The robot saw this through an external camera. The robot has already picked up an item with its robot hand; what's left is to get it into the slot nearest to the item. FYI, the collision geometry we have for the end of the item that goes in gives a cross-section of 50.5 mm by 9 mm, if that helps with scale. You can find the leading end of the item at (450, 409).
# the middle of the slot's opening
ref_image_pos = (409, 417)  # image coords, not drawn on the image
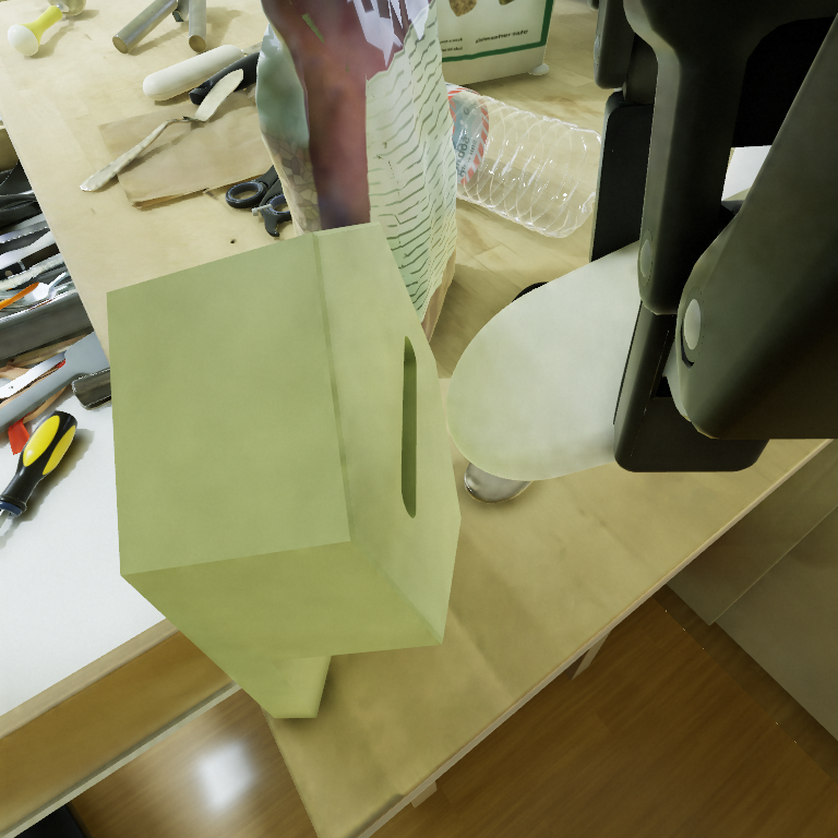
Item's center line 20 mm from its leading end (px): (526, 379)
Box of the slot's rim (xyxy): [401, 335, 416, 516]
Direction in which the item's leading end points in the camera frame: [-0.79, 0.31, 0.53]
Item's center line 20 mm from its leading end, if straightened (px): (535, 392)
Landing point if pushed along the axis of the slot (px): (410, 417)

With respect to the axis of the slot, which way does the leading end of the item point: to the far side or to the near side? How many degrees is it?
19.1° to the far side

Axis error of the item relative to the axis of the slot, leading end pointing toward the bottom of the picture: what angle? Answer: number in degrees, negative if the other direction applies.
9.0

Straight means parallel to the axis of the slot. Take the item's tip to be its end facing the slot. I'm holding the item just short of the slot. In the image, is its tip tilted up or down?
Down

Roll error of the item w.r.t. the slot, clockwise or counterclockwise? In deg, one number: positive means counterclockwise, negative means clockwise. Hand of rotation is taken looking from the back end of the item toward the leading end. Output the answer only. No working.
-1.3
